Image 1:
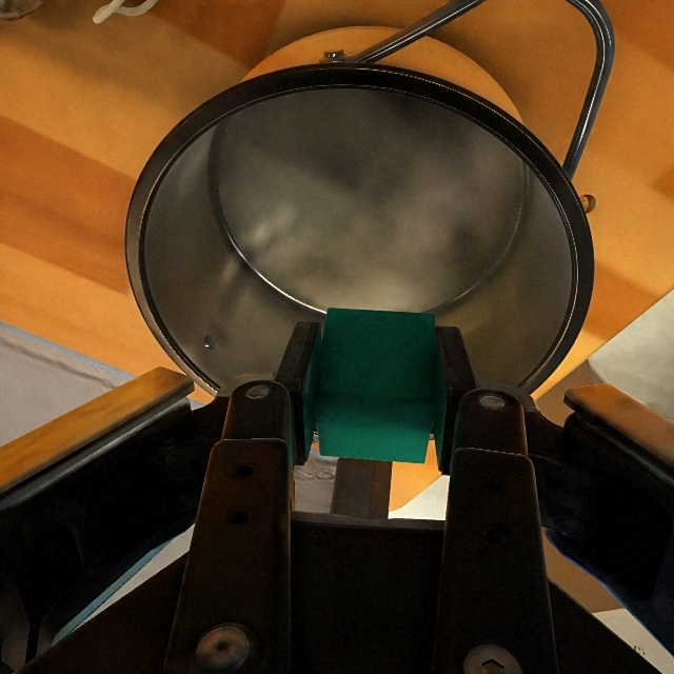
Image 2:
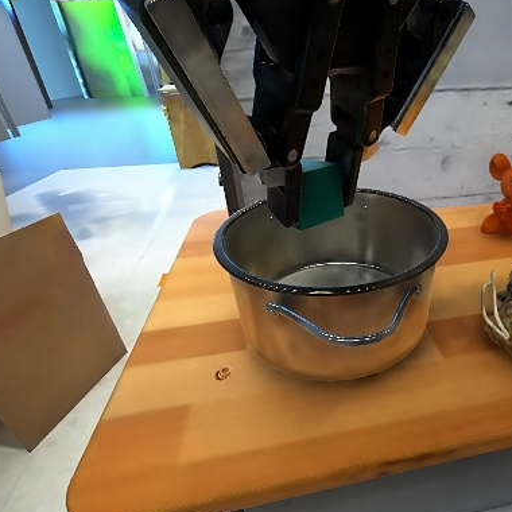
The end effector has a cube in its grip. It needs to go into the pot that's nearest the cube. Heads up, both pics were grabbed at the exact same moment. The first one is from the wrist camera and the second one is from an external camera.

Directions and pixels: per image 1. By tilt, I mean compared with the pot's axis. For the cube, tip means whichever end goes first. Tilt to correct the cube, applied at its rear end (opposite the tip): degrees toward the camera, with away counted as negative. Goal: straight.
6°

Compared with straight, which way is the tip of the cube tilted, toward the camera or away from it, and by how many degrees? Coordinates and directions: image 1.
Toward the camera, 6°

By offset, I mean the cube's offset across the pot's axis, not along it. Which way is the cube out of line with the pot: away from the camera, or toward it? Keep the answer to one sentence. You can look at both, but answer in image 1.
It is out of line away from the camera.

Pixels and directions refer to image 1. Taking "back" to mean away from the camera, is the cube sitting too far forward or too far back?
too far back

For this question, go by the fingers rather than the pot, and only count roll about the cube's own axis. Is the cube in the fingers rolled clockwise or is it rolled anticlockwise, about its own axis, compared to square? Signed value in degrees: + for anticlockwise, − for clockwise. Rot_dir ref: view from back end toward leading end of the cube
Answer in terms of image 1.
0
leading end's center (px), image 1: (379, 345)
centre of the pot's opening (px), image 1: (349, 309)
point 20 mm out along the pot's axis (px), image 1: (341, 359)
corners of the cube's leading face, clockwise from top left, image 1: (327, 306), (435, 312), (424, 380), (331, 374)
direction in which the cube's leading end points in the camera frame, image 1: [0.11, -0.74, 0.66]
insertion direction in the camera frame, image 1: [0.12, -0.67, 0.73]
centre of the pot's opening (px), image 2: (331, 224)
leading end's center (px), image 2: (309, 217)
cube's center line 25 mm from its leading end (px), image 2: (302, 173)
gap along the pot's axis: 4 mm
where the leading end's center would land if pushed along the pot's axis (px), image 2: (309, 223)
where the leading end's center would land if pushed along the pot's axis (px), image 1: (379, 336)

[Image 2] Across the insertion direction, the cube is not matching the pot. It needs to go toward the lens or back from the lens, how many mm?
Toward the lens, 3 mm.

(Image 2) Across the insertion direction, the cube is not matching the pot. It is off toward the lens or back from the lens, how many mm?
Back from the lens, 3 mm.
